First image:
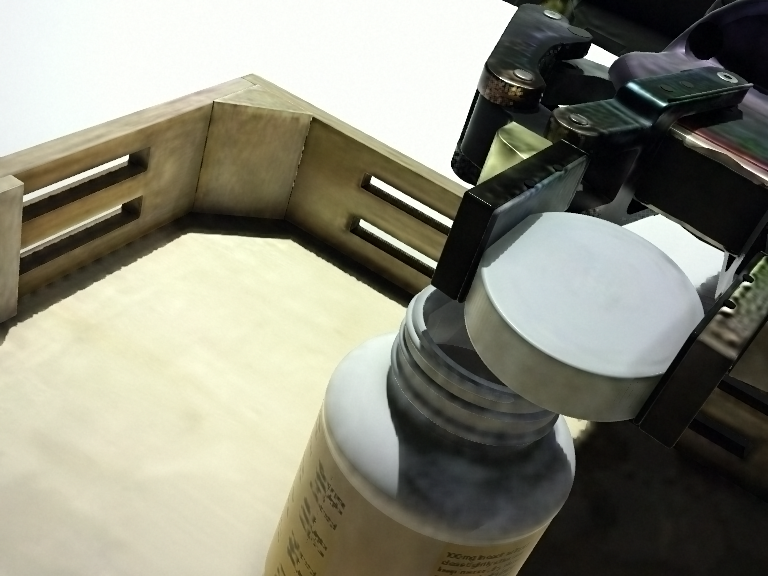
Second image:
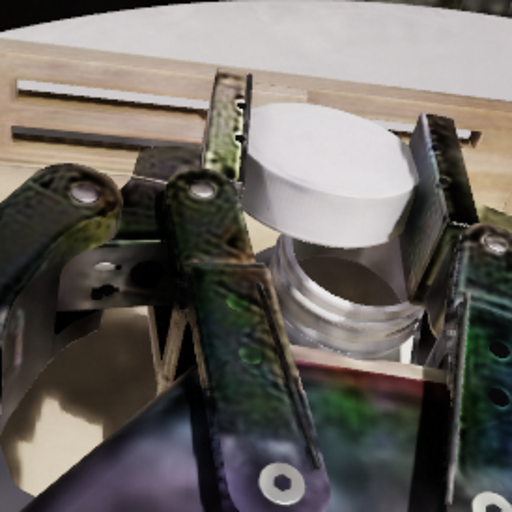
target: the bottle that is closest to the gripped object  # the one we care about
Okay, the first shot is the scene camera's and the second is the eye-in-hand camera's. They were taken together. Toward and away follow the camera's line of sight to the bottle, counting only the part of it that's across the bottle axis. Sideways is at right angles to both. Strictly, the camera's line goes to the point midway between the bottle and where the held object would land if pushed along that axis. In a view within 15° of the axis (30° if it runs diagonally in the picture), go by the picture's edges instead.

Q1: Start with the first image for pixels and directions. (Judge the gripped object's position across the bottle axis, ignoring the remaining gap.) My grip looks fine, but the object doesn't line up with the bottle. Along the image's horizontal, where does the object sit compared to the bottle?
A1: To the right of it.
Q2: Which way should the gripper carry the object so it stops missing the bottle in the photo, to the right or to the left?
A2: It should carry it to the left.
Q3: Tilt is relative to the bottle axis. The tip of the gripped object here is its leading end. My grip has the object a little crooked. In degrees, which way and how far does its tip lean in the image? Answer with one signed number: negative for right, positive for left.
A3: -2.7°
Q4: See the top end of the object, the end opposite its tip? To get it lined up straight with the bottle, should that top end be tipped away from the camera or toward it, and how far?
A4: Away from the camera, 11.1 degrees.
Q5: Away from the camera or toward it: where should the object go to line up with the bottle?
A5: Away from it
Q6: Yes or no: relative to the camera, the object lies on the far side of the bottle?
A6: No
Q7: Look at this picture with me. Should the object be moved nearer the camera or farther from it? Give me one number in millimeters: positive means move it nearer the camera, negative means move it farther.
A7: -5.2 mm
